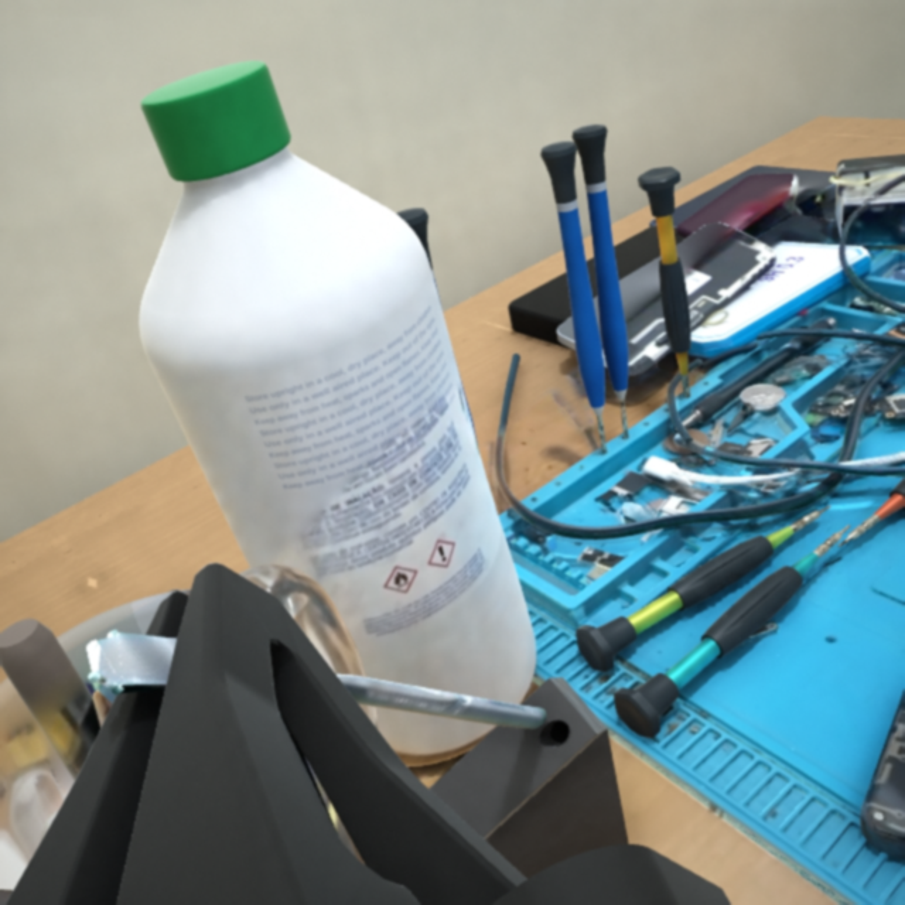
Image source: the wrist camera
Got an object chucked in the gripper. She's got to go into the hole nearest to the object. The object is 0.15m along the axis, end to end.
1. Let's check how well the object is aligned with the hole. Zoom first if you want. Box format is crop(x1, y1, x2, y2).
crop(450, 630, 600, 780)
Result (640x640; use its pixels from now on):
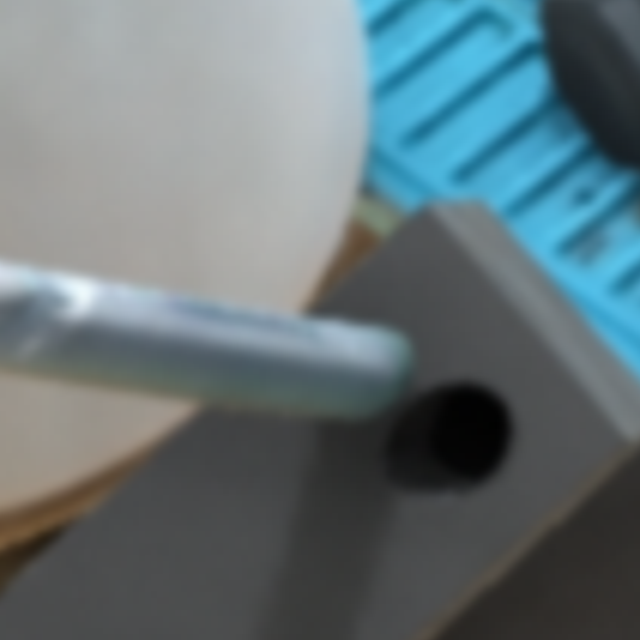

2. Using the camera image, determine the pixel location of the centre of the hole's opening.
(447, 441)

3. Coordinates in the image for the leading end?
(379, 376)

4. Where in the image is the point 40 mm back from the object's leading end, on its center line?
(119, 331)

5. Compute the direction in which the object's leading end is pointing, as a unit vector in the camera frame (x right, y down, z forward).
[0.40, 0.31, 0.86]

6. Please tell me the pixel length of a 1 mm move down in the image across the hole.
18.1

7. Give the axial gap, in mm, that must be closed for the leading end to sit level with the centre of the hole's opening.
Hard to tell when looking along the axis: probably 0 to 19 mm. A side view would settle it.

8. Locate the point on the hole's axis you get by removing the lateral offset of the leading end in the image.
(446, 442)

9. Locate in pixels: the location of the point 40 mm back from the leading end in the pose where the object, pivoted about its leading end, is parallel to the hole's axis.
(235, 416)

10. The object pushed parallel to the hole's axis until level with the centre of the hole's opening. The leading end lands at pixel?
(381, 376)

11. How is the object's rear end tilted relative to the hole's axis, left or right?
left

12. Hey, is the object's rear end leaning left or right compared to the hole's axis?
left

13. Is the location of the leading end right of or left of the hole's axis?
left

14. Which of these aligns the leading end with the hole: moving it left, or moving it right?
right

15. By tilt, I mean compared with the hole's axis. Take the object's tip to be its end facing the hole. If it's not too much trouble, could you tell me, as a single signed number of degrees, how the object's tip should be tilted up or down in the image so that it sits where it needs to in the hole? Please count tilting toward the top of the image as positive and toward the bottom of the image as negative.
+6°

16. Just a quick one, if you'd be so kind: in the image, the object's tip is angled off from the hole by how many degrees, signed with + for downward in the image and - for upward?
+6°

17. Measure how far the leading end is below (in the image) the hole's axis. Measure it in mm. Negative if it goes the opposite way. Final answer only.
-3.6

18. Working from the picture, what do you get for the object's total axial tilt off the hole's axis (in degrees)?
10°
